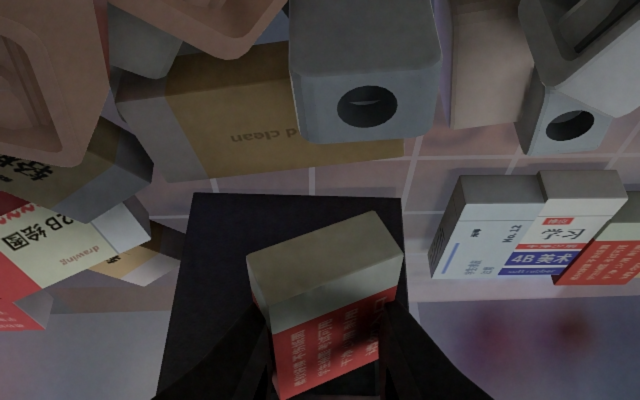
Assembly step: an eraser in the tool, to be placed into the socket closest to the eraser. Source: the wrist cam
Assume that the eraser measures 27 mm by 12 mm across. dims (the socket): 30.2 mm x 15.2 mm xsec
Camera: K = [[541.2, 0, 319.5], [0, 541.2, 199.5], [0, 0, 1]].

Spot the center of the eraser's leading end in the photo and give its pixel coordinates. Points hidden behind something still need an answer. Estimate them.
(322, 357)

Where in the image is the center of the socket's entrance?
(319, 363)

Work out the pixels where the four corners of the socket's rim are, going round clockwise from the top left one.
(261, 332), (378, 335), (380, 396), (256, 392)

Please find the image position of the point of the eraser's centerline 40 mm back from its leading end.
(324, 266)

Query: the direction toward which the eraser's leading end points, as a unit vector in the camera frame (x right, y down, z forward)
[0.00, 0.65, 0.76]

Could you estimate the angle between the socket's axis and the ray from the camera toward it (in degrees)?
17°

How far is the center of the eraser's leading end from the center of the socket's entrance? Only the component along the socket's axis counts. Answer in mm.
4.1 mm

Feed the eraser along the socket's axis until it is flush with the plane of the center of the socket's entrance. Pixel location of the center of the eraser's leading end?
(322, 363)

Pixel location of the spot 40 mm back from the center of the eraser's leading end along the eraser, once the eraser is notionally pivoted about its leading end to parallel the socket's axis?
(326, 289)

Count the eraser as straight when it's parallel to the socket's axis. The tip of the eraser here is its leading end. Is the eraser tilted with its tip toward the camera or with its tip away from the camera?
It's tilted 7° with its tip toward the camera.

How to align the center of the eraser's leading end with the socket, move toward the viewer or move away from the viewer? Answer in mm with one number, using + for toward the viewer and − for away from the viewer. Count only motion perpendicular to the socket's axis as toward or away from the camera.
0.2

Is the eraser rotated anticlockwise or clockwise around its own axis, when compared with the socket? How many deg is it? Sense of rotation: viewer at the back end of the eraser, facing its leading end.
Anticlockwise, 26°

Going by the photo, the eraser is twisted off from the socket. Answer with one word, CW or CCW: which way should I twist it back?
CW

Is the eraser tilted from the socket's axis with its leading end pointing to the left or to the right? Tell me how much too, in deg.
Right, 1°

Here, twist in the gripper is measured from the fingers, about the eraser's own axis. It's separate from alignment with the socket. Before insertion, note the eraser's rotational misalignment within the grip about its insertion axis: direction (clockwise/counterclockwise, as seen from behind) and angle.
Counterclockwise, 26°

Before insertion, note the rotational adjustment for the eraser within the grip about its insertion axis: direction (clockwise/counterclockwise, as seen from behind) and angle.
Clockwise, 26°
